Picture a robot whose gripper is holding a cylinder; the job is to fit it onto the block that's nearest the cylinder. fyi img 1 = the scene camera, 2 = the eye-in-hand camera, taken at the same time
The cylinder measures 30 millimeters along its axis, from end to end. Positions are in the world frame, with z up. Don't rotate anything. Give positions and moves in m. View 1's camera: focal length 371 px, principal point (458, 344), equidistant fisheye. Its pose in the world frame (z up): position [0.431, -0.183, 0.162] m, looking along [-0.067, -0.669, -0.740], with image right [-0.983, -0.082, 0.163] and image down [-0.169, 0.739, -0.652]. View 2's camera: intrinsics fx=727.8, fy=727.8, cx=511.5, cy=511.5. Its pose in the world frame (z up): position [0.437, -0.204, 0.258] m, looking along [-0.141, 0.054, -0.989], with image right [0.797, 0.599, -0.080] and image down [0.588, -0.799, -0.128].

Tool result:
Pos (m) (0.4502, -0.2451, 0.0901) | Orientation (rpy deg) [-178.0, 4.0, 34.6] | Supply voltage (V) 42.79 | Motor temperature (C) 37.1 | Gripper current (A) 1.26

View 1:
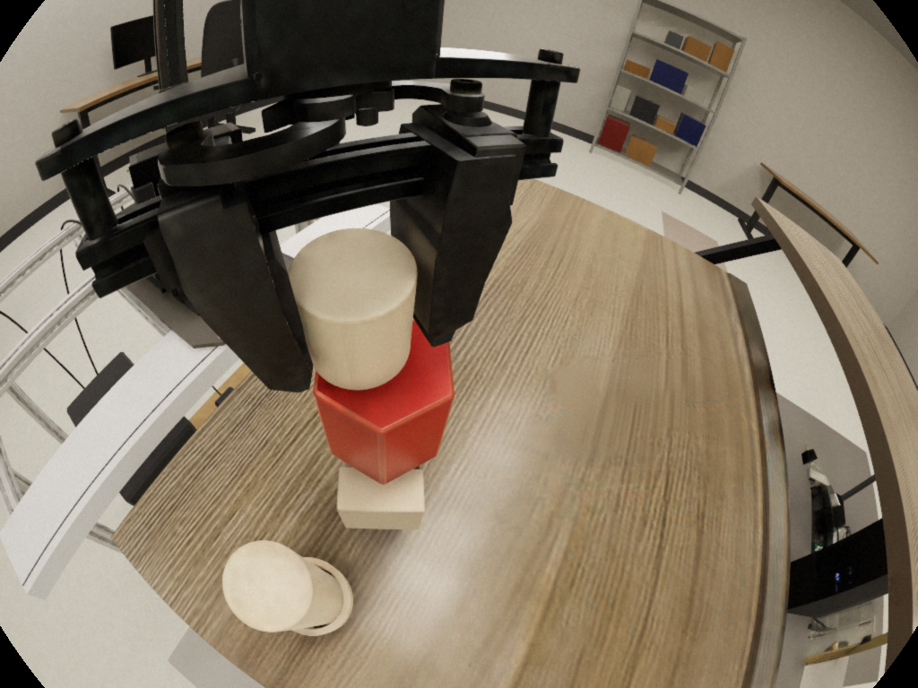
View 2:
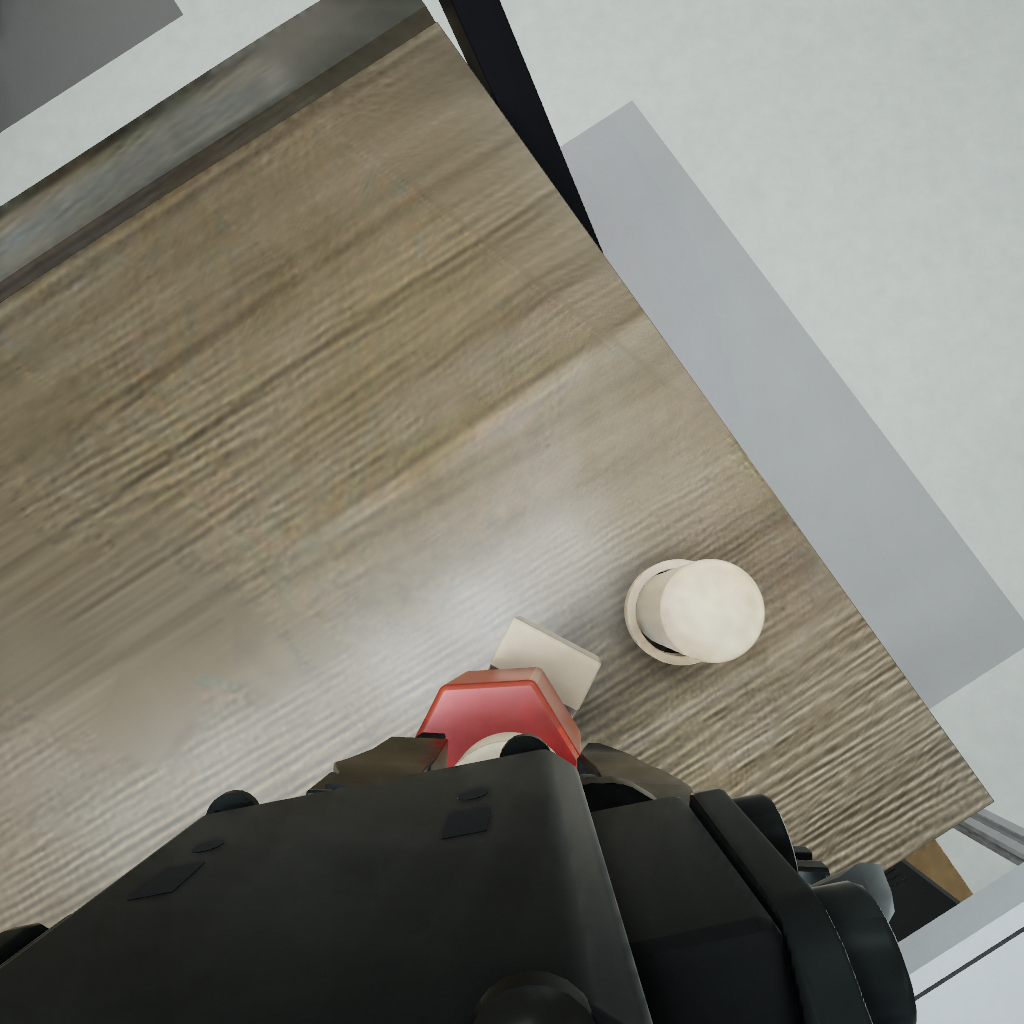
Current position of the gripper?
(0.4502, -0.2451, 0.0901)

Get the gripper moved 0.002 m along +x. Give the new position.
(0.4522, -0.2451, 0.0901)
